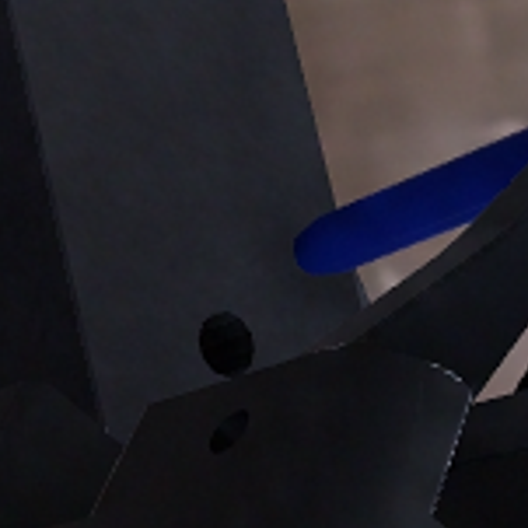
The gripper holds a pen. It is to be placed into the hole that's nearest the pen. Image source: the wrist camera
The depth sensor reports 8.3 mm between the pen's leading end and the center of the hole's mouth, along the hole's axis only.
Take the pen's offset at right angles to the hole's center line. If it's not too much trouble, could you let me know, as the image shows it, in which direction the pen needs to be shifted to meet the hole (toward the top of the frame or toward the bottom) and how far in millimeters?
Toward the bottom of the frame, 7 mm
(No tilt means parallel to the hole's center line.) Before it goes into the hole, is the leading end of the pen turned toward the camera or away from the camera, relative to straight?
toward
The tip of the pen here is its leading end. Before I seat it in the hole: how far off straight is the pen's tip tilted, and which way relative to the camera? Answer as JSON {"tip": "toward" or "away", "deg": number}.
{"tip": "toward", "deg": 7}
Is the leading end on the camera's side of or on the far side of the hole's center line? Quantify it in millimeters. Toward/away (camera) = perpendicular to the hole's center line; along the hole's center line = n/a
Far side, 12 mm
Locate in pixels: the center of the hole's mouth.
[226, 344]
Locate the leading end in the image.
[309, 253]
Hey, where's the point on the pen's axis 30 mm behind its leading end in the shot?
[487, 180]
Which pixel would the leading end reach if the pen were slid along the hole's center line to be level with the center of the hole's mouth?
[270, 269]
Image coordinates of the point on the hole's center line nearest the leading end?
[266, 329]
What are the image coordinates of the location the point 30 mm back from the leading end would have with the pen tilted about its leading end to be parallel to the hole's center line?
[470, 187]
